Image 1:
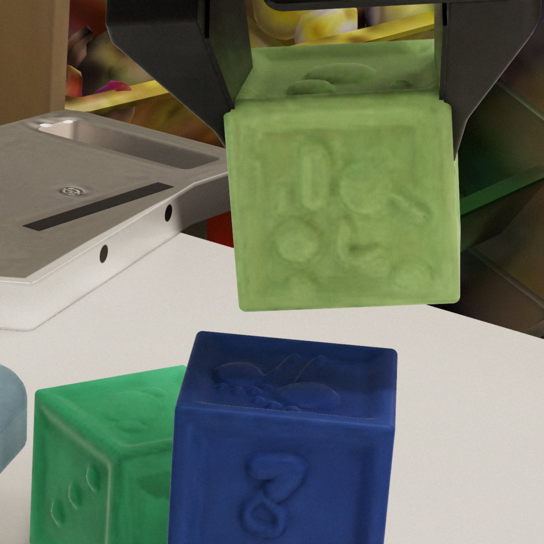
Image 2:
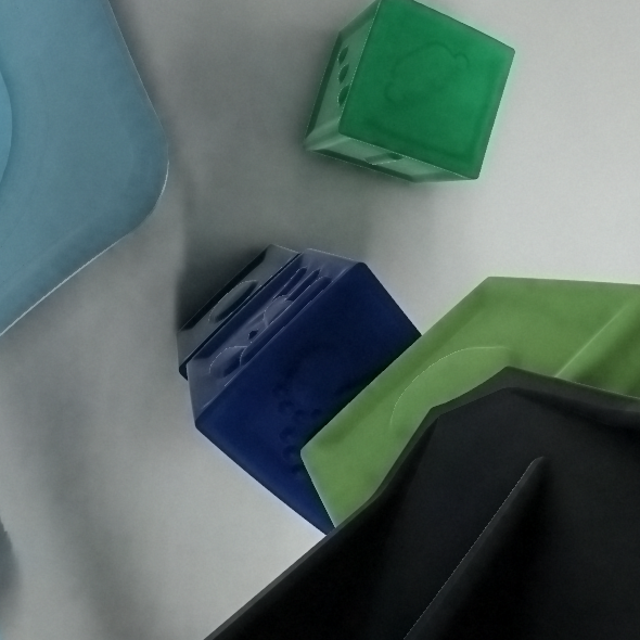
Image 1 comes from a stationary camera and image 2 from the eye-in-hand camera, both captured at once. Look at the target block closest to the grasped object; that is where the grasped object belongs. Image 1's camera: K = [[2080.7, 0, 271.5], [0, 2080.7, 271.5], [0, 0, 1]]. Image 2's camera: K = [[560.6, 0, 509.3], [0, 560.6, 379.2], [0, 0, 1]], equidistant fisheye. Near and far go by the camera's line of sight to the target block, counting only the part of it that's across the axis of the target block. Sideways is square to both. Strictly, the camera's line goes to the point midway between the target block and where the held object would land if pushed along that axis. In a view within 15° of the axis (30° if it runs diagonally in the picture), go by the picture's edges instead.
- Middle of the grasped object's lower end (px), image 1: [354, 272]
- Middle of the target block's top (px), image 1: [291, 375]
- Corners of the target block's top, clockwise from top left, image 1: [196, 328], [397, 346], [396, 427], [174, 406]
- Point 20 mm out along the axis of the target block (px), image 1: [297, 300]
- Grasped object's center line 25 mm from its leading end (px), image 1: [348, 178]
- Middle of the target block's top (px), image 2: [350, 417]
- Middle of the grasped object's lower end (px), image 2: [471, 446]
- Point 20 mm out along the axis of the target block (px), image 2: [381, 448]
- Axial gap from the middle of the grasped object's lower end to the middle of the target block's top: 24.1 mm
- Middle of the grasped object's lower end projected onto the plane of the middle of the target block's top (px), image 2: [423, 411]
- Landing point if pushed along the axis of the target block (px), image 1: [346, 359]

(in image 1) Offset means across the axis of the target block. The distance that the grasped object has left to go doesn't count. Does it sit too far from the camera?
Yes.

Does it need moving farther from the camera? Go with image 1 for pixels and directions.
No.

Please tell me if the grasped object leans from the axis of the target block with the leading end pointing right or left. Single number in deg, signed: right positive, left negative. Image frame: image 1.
+8

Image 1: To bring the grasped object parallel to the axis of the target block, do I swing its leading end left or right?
Left

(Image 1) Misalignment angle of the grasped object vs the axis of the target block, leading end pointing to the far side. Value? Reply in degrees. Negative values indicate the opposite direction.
+1

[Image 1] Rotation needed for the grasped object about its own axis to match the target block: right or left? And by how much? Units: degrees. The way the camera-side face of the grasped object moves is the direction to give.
1 degree right

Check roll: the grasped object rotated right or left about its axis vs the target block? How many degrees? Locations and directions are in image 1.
1 degree left

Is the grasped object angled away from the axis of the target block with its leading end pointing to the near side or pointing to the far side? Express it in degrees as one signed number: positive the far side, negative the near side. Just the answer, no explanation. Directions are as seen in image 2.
+8
